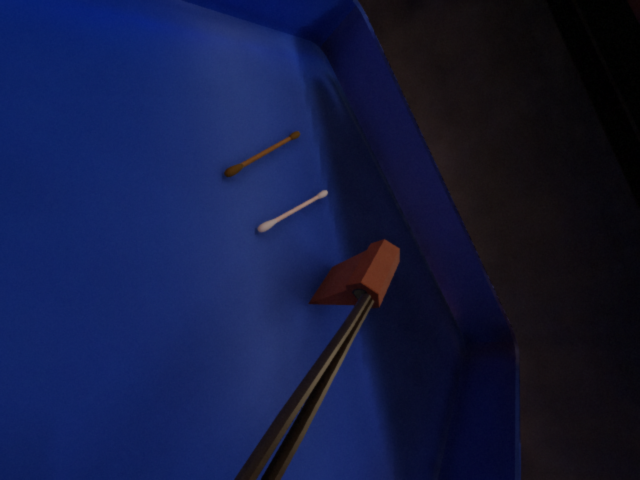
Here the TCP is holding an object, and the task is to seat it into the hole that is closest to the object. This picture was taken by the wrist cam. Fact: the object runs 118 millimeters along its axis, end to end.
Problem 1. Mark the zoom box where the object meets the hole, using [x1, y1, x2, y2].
[320, 270, 430, 380]
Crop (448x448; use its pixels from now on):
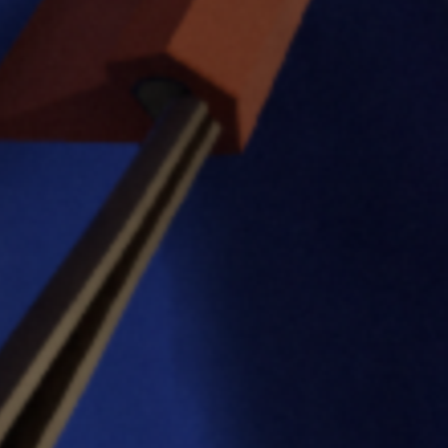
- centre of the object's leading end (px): [195, 115]
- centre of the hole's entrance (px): [172, 107]
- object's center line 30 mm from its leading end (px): [60, 339]
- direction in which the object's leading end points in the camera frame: [0.54, -0.55, 0.64]
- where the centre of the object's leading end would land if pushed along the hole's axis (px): [206, 93]
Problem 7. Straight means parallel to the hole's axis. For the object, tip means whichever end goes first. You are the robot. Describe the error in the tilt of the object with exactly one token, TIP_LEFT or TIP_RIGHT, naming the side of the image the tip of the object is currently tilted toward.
TIP_RIGHT
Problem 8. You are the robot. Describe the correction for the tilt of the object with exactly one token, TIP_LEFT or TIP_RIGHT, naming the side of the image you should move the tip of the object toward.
TIP_LEFT
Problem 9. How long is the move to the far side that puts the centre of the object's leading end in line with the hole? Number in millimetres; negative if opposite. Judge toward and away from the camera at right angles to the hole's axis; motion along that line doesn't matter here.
6
